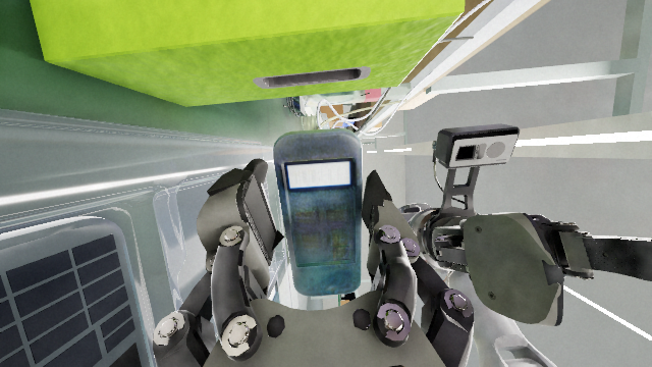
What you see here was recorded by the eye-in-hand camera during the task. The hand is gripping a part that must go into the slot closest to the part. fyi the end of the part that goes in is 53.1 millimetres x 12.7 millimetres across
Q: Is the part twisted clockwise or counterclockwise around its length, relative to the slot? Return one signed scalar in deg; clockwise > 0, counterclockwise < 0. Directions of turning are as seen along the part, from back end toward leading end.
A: 4
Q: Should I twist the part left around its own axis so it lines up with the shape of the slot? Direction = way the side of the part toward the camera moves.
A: Yes
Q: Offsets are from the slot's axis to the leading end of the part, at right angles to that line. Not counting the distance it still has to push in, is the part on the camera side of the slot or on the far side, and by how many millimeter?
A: On the camera side, 3.1 mm.
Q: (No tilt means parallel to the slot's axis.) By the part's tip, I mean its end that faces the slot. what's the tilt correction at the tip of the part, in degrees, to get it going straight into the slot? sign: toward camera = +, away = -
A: -14°
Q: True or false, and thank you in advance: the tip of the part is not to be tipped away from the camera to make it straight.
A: False
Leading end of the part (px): [315, 130]
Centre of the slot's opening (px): [311, 78]
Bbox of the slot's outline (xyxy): [259, 67, 362, 87]
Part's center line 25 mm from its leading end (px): [319, 171]
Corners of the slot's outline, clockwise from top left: [259, 78], [362, 67], [359, 78], [269, 87]
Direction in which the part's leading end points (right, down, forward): [-0.06, -0.93, -0.37]
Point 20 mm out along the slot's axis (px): [314, 114]
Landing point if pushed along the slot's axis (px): [311, 76]
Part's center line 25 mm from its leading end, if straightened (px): [319, 173]
